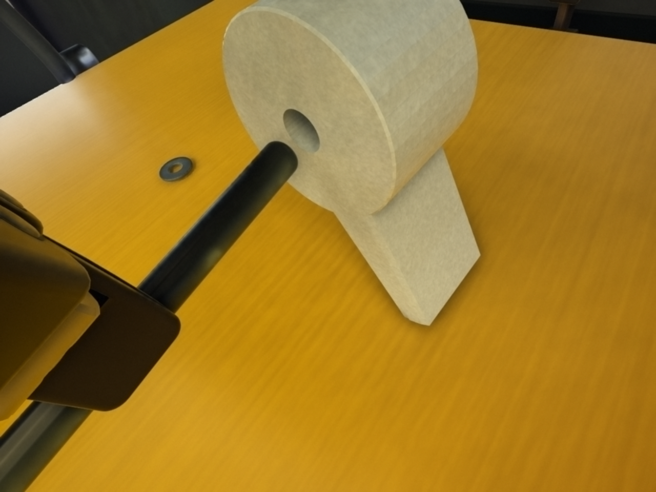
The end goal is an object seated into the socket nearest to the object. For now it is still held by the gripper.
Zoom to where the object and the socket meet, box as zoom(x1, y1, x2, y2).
zoom(160, 60, 370, 270)
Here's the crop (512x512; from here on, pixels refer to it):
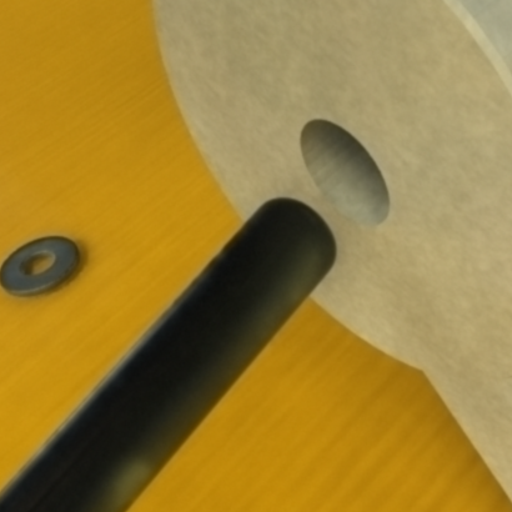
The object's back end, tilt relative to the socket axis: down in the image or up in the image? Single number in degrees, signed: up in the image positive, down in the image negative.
-8
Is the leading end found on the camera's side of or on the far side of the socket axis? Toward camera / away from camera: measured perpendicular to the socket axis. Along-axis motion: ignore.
Far side
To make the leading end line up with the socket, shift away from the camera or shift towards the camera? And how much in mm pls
Towards, 2.5 mm
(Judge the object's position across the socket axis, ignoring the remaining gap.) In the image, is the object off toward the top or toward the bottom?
Bottom
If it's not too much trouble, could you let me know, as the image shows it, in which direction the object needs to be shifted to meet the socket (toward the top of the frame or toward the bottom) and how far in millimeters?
Toward the top of the frame, 1.5 mm
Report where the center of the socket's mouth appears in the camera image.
(344, 174)
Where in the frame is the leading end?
(310, 221)
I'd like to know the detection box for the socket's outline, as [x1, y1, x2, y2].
[300, 119, 389, 226]
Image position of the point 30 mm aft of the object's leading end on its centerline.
(128, 429)
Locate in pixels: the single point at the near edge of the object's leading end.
(326, 209)
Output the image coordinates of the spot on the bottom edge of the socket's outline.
(381, 223)
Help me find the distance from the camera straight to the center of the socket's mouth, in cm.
10.3 cm
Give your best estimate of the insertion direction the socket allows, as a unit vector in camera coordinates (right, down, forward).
[0.64, -0.67, 0.37]
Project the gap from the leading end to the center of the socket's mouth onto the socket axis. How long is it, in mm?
5.5 mm
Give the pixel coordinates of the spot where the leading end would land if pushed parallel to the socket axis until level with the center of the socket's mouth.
(344, 193)
